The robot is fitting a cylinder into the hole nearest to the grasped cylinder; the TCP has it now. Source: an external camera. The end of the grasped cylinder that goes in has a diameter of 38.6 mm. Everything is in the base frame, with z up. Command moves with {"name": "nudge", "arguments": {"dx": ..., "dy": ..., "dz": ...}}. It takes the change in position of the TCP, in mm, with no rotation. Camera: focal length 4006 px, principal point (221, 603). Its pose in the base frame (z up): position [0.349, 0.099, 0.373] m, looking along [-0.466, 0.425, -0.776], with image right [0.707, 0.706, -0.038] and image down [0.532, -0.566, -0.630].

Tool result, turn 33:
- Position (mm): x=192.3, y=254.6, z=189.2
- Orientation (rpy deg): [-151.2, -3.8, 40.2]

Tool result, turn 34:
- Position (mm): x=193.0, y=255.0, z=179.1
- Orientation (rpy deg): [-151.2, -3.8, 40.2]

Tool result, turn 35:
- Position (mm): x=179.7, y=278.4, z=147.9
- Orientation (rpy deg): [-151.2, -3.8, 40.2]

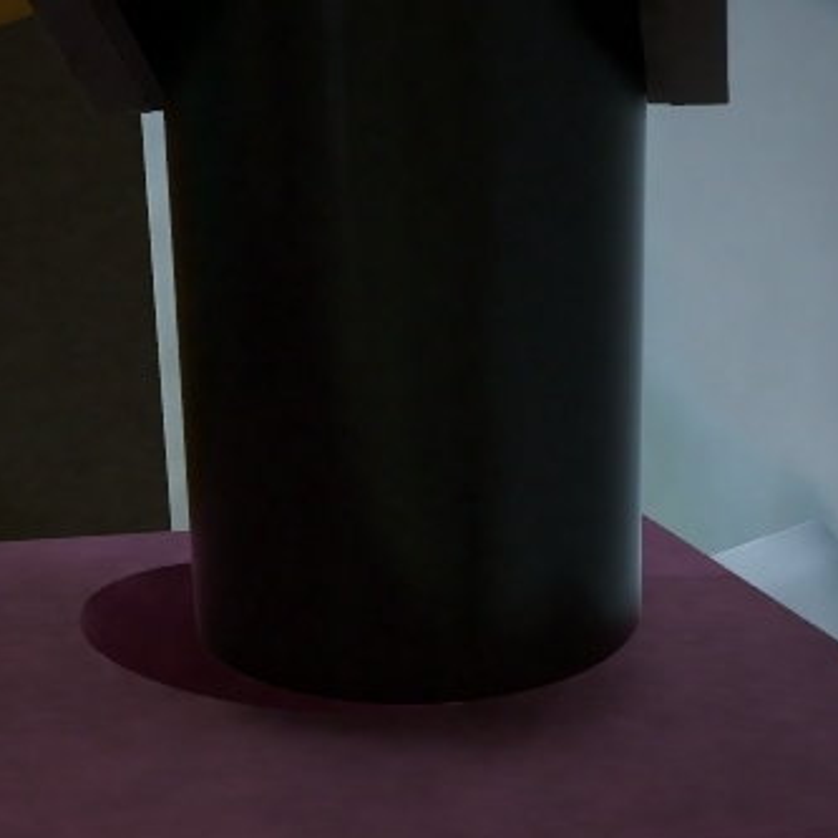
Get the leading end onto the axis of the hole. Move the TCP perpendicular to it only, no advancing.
{"name": "nudge", "arguments": {"dx": -10.0, "dy": -2.7, "dz": -2.2}}
